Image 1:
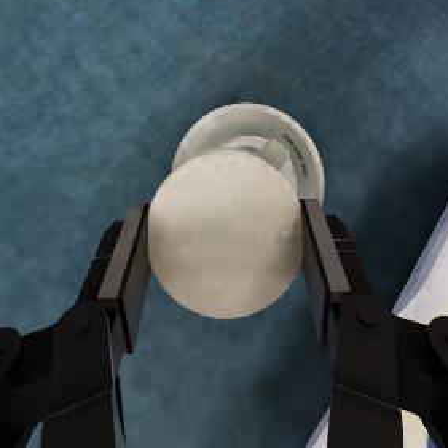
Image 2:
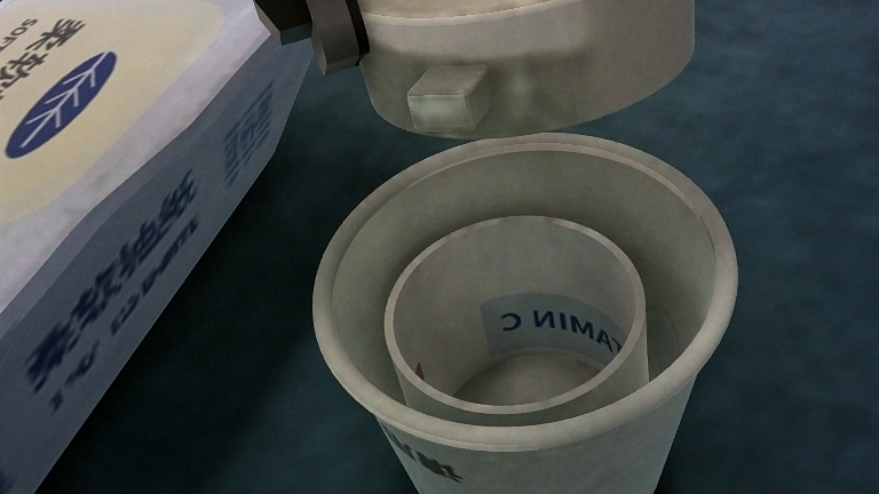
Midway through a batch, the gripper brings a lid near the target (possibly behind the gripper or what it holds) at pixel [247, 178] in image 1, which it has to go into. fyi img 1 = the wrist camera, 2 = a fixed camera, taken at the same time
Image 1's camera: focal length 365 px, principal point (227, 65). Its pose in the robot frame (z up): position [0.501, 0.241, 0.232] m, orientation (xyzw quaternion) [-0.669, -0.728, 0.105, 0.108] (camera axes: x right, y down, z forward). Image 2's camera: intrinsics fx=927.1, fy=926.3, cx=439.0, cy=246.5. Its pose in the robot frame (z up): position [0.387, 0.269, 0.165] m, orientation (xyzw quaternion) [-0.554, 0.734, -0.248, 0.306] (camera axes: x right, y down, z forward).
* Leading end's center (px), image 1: (225, 216)
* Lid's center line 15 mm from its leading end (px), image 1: (225, 230)
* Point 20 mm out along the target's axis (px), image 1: (251, 178)
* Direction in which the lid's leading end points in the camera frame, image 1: [0.01, 0.10, 0.99]
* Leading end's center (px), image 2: (528, 63)
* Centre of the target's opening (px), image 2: (516, 261)
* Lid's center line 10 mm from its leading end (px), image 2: (518, 4)
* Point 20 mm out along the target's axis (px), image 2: (501, 175)
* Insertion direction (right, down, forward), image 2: [0.17, 0.70, 0.69]
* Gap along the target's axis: 28.9 mm
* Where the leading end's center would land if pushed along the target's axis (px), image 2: (544, 193)
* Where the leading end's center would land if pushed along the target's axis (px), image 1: (225, 210)
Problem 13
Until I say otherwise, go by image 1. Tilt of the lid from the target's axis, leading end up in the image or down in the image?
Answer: Up
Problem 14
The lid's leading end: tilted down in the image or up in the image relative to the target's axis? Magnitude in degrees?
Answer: Up, 12°
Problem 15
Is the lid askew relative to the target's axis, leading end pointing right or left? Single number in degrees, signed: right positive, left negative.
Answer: +1
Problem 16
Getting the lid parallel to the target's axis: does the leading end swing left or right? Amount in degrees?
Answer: Left, 1°
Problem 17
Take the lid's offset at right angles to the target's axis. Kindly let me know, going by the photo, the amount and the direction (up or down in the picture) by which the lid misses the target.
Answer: Down, 14.3 mm
